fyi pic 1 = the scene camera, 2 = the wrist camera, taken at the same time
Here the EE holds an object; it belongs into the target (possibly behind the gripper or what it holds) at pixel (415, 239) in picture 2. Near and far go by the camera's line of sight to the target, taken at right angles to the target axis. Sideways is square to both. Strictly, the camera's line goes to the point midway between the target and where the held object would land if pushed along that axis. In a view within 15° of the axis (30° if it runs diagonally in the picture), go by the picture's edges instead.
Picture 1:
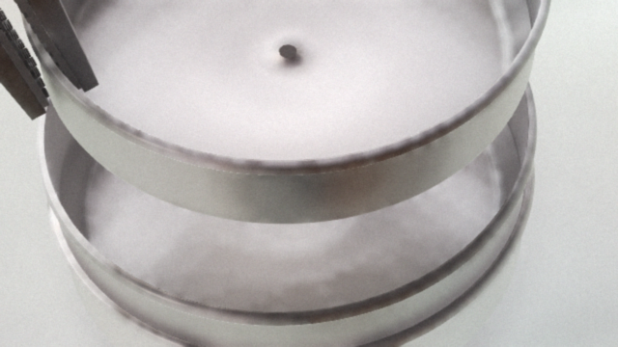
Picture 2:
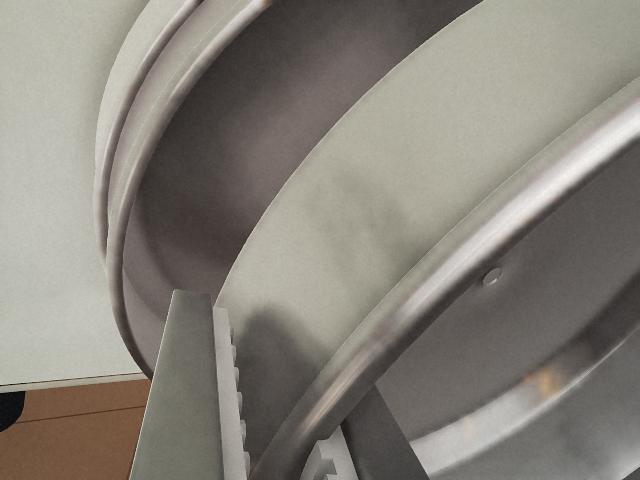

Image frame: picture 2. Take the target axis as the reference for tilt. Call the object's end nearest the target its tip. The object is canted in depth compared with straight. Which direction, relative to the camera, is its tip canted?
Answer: Toward the camera
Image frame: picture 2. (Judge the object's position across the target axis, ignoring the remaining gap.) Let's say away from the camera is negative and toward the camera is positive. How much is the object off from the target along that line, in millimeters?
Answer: -1 mm
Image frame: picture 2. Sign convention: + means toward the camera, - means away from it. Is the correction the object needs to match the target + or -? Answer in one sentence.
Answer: The correction is +.
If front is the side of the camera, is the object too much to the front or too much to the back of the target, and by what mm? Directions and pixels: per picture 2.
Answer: Too much to the back, 1 mm.
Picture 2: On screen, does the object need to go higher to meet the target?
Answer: No
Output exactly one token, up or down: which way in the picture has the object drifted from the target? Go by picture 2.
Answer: up
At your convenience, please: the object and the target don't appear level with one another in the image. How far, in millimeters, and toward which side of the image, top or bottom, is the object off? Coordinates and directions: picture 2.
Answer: Toward the top, 7 mm
